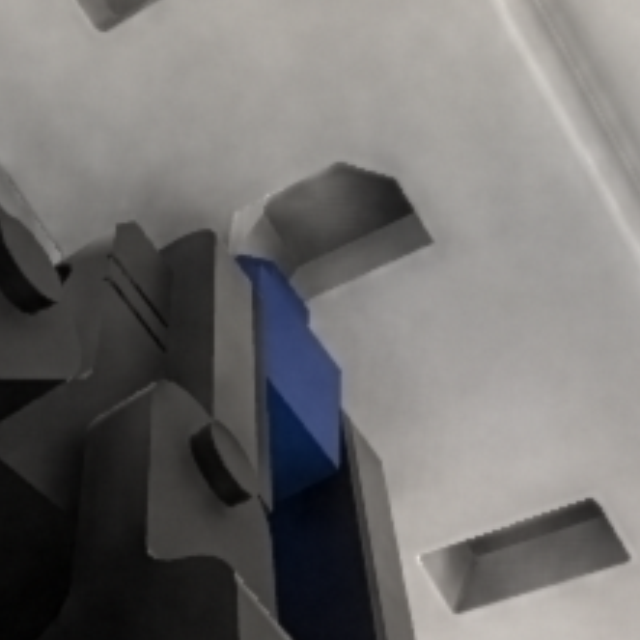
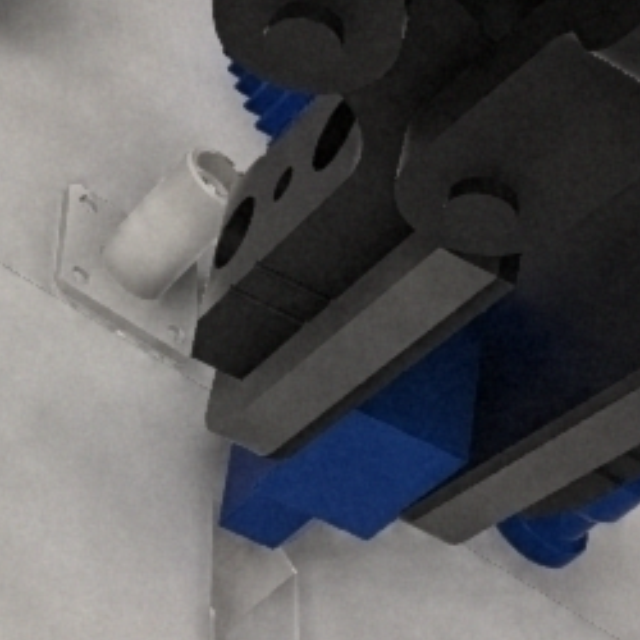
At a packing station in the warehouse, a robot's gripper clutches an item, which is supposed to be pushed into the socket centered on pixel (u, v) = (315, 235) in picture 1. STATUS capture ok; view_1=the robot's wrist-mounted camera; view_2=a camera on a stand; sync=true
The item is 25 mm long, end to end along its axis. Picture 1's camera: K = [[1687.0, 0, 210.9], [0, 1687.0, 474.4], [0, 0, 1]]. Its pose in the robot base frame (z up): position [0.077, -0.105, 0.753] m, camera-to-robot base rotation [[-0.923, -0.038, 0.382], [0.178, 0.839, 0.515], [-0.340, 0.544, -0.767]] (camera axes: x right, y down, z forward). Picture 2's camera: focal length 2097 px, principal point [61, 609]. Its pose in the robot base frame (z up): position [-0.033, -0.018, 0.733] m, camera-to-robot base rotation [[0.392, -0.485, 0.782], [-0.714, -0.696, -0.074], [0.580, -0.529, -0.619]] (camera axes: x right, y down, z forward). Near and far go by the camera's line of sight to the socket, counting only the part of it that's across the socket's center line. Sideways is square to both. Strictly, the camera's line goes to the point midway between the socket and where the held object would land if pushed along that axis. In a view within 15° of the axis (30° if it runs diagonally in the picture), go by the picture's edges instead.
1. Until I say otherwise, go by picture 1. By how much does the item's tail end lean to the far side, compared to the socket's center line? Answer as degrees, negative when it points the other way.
-9.4
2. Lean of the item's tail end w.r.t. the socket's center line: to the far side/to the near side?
Near side
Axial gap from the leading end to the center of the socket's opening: 3.9 mm
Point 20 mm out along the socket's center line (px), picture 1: [242, 345]
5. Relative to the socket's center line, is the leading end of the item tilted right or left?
Left
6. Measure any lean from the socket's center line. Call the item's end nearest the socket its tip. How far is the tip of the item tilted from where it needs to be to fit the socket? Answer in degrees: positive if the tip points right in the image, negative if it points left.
-12.5°
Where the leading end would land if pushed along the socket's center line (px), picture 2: [240, 493]
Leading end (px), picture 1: [209, 321]
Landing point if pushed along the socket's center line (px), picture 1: [223, 302]
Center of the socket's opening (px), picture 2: [255, 590]
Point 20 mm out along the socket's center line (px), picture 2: [403, 467]
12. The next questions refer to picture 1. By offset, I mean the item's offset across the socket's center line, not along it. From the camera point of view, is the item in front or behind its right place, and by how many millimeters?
Behind, 11.5 mm
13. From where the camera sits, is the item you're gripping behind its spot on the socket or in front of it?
Behind
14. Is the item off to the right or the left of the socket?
It's off to the left.
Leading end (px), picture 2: [266, 469]
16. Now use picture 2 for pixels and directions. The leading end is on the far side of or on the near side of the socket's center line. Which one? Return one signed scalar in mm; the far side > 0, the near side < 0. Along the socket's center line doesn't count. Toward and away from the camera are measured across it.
9.0
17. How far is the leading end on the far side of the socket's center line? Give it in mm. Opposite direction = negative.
9.0
